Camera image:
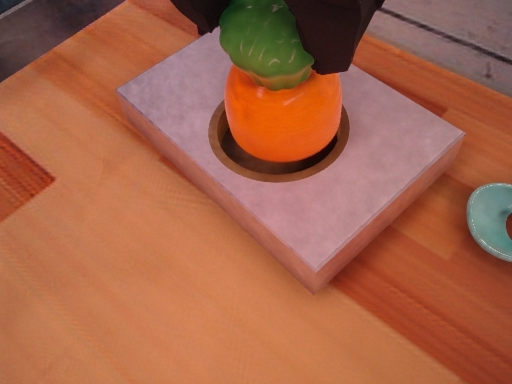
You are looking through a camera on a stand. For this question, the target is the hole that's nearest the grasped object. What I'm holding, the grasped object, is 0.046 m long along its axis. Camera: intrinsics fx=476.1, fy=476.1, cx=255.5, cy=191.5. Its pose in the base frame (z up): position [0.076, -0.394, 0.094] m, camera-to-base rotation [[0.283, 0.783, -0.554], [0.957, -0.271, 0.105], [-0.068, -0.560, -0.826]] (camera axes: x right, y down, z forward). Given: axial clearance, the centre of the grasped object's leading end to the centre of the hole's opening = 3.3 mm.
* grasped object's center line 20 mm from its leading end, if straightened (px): [282, 69]
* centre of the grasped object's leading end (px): [284, 115]
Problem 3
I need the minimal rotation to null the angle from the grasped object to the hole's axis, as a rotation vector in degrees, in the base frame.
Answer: [-4, -5, 0]
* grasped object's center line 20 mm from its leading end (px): [280, 74]
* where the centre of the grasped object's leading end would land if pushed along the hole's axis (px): [284, 122]
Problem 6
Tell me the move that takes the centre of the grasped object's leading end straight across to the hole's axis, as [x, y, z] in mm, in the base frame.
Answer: [0.0, -2.3, 0.0]
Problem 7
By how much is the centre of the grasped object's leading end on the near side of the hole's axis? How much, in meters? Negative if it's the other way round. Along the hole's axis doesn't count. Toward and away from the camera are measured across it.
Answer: -0.0007
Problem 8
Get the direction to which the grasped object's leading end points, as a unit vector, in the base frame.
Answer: [-0.09, 0.07, -0.99]
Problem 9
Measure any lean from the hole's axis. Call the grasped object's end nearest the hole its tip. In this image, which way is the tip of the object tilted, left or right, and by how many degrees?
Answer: Right, 2 degrees
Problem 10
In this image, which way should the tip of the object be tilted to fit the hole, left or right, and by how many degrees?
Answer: Left, 2 degrees
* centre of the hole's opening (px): [277, 124]
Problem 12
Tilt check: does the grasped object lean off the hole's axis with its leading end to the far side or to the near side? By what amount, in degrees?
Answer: far side, 6°
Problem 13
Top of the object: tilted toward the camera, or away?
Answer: Toward
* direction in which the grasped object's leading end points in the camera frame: [0.11, 0.47, 0.88]
